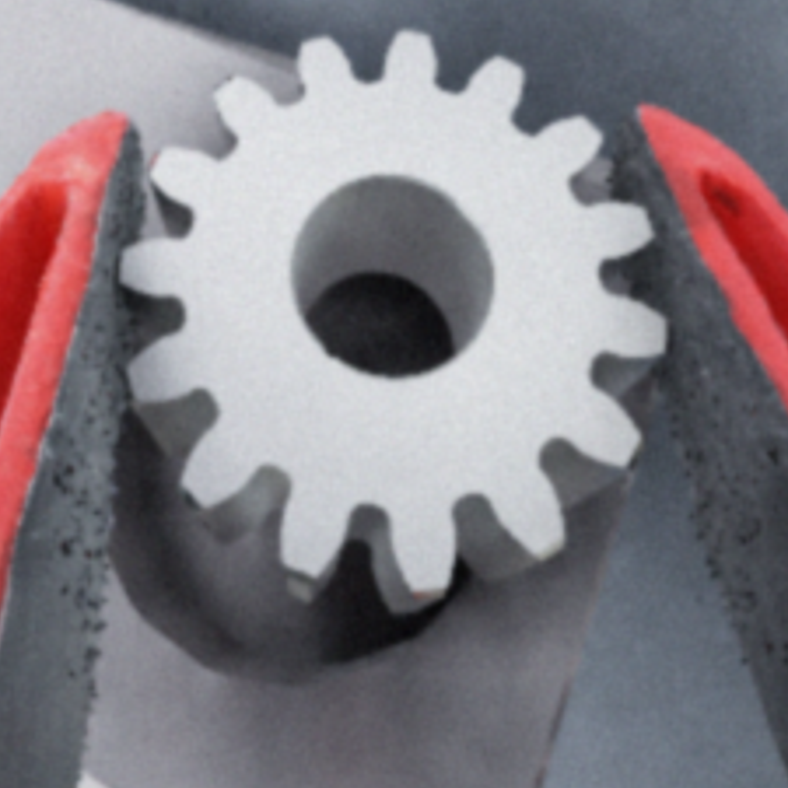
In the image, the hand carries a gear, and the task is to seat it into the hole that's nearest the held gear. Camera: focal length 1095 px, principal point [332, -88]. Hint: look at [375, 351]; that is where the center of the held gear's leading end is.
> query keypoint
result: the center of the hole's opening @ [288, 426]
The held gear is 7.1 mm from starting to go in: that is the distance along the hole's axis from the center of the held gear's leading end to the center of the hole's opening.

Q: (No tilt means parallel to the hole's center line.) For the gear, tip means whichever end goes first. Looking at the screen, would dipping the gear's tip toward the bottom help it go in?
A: No

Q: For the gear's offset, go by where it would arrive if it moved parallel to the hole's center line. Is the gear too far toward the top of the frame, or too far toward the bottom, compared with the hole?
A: Too far toward the top

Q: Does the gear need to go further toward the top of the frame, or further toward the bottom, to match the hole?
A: Further toward the bottom

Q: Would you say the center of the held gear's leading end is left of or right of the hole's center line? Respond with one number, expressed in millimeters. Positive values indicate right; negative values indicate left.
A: 10.0

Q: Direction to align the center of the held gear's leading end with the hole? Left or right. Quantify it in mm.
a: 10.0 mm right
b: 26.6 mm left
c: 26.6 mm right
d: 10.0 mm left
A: d

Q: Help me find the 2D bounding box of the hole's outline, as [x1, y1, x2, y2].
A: [84, 211, 503, 686]

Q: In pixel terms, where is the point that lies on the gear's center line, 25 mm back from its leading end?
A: [391, 274]

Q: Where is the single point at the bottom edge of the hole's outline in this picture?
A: [283, 687]

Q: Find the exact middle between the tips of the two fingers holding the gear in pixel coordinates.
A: [376, 202]

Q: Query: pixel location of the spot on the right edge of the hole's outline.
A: [505, 423]

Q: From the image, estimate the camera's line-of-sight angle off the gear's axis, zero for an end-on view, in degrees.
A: 13°

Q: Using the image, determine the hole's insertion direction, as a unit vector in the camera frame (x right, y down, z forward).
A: [0.19, 0.46, 0.87]

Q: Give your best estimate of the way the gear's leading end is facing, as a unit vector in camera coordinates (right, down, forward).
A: [-0.02, 0.57, 0.82]

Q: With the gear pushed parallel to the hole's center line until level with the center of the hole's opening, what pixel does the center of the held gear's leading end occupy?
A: [386, 359]

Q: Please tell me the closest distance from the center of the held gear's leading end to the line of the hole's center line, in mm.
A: 11.7 mm
